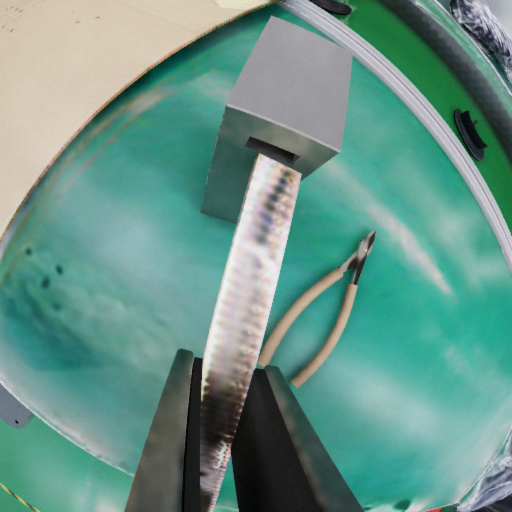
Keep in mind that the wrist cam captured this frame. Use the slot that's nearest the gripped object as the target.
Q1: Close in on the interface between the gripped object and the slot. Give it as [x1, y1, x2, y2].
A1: [130, 70, 410, 350]
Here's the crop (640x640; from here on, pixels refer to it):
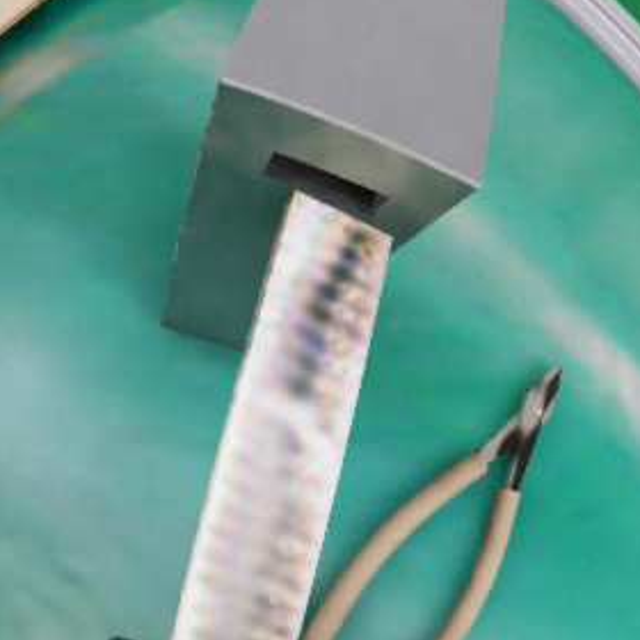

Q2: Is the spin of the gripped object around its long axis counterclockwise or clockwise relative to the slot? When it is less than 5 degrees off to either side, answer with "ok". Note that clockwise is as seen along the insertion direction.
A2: ok
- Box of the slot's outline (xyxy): [262, 151, 389, 216]

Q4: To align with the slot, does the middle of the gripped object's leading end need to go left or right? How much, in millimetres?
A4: Left, 2.5 mm
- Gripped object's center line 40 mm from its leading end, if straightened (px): (242, 566)
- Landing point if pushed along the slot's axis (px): (342, 204)
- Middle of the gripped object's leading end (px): (339, 214)
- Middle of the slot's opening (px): (325, 184)

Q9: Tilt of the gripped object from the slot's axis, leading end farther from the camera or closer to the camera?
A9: Closer

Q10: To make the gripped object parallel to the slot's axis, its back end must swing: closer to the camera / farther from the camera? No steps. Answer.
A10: Closer

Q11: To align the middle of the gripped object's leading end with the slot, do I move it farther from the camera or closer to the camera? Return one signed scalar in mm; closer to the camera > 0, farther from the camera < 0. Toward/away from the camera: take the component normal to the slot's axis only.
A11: 3.2

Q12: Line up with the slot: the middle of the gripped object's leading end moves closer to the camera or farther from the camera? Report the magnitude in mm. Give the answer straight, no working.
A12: Closer, 3.2 mm
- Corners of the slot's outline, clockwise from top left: (274, 151), (389, 197), (370, 216), (262, 174)
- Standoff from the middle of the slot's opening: 1.4 mm
